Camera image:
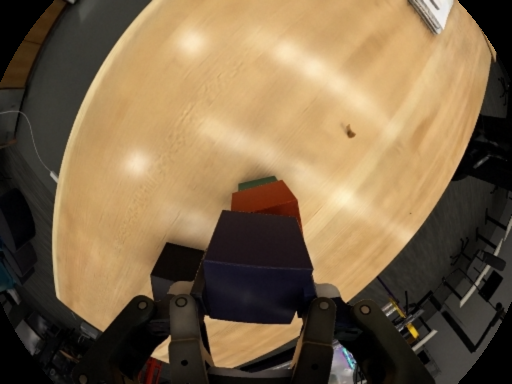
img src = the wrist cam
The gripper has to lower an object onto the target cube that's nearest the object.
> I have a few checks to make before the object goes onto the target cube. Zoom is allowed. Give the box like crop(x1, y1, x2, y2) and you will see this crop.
crop(140, 150, 330, 340)
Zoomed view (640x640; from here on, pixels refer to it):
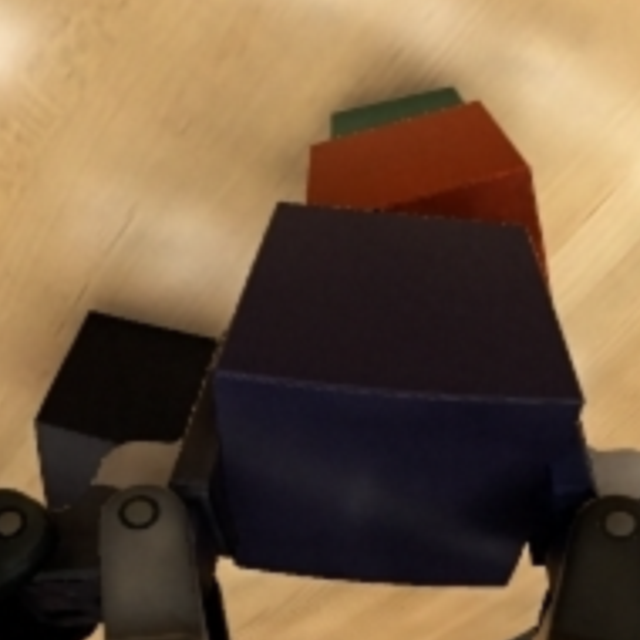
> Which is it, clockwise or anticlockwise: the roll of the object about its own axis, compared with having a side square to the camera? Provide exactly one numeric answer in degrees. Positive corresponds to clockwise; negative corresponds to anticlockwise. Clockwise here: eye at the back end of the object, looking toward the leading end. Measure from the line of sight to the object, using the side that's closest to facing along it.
3.8
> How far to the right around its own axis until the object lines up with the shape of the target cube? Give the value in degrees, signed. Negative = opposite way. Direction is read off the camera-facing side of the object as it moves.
-19.7
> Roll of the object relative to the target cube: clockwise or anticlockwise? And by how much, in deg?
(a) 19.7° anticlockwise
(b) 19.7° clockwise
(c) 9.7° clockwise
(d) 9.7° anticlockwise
b
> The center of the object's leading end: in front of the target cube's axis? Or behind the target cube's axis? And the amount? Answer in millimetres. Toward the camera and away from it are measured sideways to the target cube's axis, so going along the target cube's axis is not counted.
in front, 3.1 mm
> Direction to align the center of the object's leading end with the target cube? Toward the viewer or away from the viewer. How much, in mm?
away, 3.1 mm
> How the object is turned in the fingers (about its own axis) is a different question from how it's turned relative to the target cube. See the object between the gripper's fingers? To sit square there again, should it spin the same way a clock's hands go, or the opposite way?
It should spin the opposite way to a clock's hands, by 5.8°.
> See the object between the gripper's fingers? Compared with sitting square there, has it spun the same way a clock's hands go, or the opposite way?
It has spun the same way as a clock's hands, by 5.8°.
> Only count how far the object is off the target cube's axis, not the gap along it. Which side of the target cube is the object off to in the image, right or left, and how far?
Left, 12.1 mm
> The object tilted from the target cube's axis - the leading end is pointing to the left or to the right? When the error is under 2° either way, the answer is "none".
right
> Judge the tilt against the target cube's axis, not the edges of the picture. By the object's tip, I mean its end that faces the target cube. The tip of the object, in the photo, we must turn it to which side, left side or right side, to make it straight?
left
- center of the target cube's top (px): (442, 293)
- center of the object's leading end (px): (390, 315)
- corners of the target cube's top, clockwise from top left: (300, 226), (532, 164), (560, 345), (363, 397)
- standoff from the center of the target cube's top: 8.6 mm
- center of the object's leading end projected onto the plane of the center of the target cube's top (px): (386, 293)
